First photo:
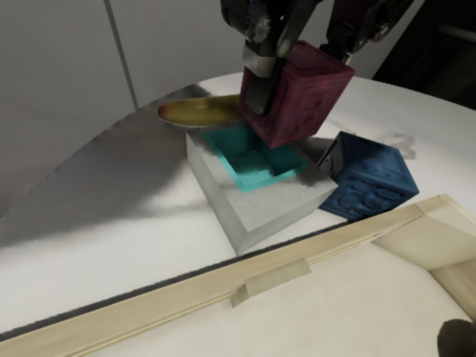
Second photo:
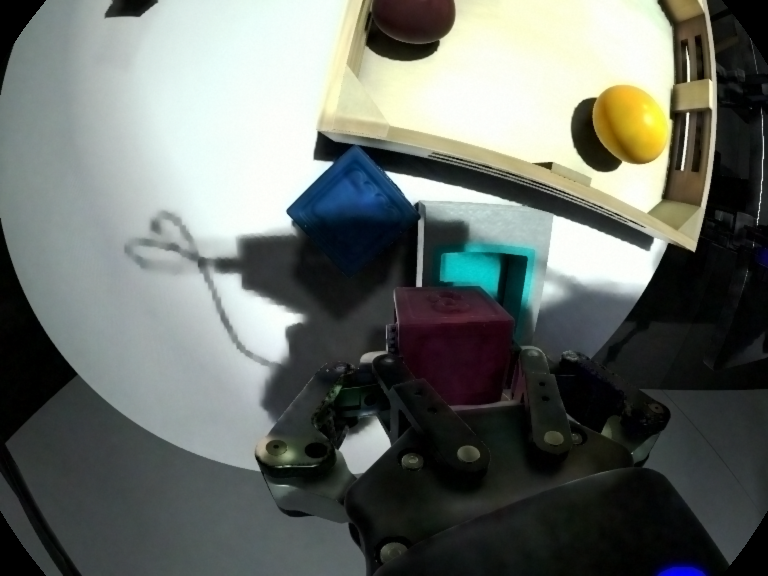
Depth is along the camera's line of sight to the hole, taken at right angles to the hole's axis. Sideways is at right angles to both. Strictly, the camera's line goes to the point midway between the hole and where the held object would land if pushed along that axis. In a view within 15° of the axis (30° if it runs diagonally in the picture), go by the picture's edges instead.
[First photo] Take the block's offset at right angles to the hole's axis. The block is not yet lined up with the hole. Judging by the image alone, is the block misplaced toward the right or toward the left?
Toward the right

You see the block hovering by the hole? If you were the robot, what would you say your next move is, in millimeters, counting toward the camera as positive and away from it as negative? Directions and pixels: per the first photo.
+33 mm

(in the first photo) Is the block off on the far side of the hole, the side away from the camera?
Yes

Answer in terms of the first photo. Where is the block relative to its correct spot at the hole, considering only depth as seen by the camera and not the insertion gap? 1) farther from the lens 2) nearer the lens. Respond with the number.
1

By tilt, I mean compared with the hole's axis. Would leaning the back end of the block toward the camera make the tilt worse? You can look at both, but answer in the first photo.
Yes

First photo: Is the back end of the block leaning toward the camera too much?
Yes

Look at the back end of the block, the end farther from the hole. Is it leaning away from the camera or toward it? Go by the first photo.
Toward it
